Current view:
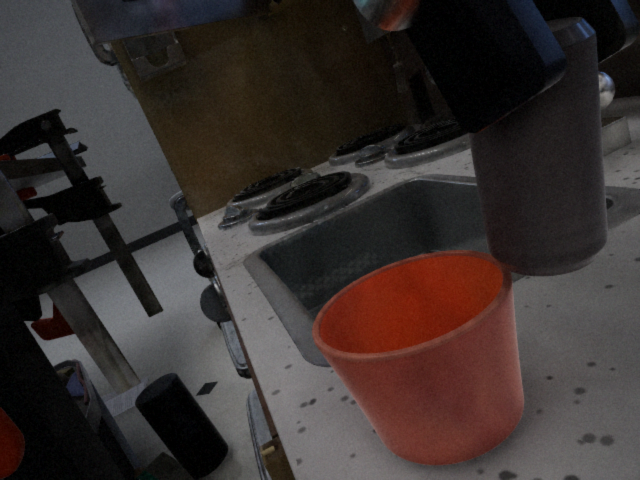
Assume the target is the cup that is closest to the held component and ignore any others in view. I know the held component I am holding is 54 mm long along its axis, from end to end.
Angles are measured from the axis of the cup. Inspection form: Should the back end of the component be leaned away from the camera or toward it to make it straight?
The back end should be leaned 6° away from the camera.

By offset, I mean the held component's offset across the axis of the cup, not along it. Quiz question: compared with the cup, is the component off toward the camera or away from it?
Toward it

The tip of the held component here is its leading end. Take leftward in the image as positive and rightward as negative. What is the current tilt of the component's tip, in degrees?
6°

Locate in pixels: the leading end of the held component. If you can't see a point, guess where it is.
[546, 252]

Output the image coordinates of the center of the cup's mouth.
[405, 296]

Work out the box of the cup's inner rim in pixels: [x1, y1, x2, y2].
[318, 252, 501, 352]

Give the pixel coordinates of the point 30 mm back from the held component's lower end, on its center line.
[533, 139]

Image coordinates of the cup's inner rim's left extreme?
[319, 320]

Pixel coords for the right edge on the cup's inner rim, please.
[500, 269]

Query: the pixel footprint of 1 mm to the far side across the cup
1.6

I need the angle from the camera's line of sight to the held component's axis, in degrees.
61°

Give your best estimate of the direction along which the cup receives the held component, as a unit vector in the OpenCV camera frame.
[0.37, 0.89, 0.26]

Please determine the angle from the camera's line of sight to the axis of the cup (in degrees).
65°

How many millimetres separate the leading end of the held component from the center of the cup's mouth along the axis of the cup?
3.1 mm

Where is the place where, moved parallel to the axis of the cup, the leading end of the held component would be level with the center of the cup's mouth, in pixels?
[549, 263]

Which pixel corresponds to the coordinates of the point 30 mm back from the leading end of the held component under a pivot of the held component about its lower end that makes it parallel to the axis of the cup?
[515, 141]
